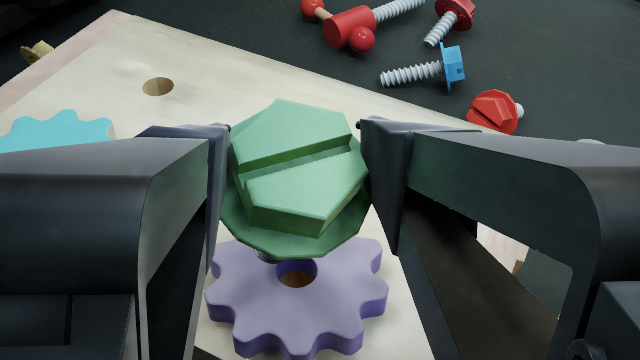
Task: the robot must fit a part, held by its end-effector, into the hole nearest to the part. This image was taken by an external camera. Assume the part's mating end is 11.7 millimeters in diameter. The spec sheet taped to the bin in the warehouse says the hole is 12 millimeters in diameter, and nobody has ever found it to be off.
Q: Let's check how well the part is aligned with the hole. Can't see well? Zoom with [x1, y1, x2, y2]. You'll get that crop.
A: [140, 90, 380, 330]
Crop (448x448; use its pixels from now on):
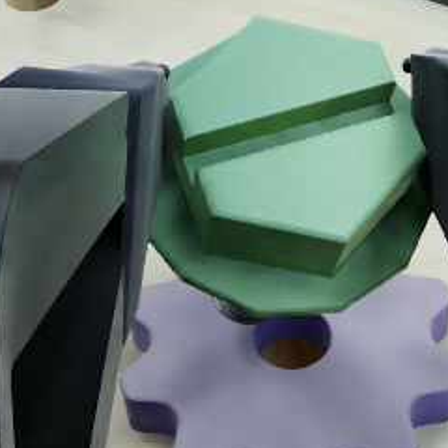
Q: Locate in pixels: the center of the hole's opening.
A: (292, 335)
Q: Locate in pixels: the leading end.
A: (244, 289)
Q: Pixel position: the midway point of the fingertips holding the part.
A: (284, 76)
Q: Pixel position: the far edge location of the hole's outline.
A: (290, 304)
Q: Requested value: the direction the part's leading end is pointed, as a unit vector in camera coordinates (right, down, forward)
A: [-0.16, 0.39, 0.91]
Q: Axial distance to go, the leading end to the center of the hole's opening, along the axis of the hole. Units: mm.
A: 7.7 mm
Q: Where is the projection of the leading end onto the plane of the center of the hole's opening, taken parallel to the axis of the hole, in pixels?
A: (246, 320)
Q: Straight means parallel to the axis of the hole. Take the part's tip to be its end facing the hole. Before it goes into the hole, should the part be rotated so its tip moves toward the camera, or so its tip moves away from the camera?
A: It should be rotated so its tip moves toward the camera.
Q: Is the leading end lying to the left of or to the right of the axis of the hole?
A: Left
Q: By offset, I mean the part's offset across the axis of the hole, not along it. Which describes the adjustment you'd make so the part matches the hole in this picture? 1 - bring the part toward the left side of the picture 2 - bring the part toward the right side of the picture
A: 2
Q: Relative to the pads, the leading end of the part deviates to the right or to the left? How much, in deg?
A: 2 degrees left
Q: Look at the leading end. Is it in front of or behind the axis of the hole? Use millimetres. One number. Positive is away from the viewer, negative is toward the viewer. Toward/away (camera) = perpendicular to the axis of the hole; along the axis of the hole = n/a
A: 3.3
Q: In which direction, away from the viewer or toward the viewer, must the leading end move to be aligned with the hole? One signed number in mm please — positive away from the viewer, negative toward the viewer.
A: -3.3
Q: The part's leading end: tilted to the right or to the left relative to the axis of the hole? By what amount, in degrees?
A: 7 degrees left
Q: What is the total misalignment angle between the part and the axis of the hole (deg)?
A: 22
